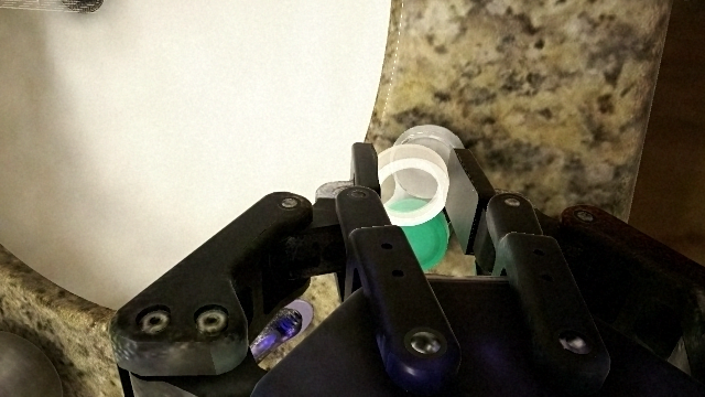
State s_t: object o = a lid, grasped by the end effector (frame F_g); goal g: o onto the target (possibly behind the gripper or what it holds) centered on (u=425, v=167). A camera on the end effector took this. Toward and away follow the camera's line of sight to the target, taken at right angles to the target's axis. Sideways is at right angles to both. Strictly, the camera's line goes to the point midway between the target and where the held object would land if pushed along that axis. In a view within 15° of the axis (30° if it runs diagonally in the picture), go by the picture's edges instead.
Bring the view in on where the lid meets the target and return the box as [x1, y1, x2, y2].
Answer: [300, 100, 470, 270]
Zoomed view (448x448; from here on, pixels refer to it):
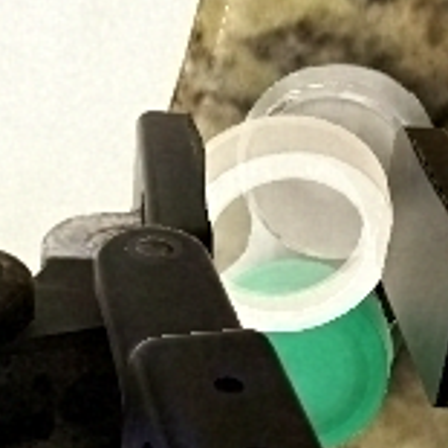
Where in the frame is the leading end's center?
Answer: x=278, y=213
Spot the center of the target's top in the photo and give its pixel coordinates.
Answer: x=330, y=176
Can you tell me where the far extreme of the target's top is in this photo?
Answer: x=293, y=251
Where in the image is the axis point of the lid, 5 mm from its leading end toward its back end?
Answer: x=283, y=232
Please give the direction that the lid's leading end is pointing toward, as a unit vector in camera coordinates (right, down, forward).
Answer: [-0.03, -0.57, 0.82]
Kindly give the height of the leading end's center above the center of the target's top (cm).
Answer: 1.42 cm
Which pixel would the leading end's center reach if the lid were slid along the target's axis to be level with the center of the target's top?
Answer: x=295, y=181
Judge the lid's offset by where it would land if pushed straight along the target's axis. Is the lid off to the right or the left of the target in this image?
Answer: The left
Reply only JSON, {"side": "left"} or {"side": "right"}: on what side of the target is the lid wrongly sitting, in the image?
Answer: {"side": "left"}
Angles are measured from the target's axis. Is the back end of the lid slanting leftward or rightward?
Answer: It slants rightward.
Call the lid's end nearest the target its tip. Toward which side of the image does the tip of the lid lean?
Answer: Left
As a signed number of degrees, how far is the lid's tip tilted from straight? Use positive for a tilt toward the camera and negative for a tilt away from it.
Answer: +5°
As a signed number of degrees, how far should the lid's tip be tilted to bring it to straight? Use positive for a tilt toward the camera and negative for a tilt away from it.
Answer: -5°
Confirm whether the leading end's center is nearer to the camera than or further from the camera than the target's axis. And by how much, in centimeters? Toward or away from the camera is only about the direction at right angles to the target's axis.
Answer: Further, 0.31 cm
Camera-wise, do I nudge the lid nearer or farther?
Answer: nearer
